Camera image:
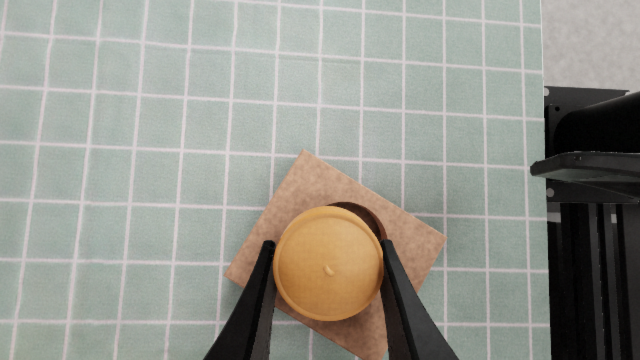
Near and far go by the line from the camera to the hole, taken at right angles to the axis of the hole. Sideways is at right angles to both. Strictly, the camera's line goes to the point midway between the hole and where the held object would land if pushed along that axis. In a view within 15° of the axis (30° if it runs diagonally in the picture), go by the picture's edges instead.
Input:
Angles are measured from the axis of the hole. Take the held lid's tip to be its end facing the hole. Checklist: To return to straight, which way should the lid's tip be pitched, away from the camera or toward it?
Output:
The tip should be pitched 5° away from the camera.
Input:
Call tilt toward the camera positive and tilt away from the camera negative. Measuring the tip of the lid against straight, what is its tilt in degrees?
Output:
+5°
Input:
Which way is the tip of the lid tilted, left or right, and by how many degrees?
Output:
Right, 6 degrees
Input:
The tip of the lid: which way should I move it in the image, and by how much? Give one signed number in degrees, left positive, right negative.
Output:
6°
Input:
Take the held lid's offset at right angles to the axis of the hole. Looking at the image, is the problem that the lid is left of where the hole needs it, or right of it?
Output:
It's left of it.
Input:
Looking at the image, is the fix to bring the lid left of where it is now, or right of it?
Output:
The fix is to bring it right.
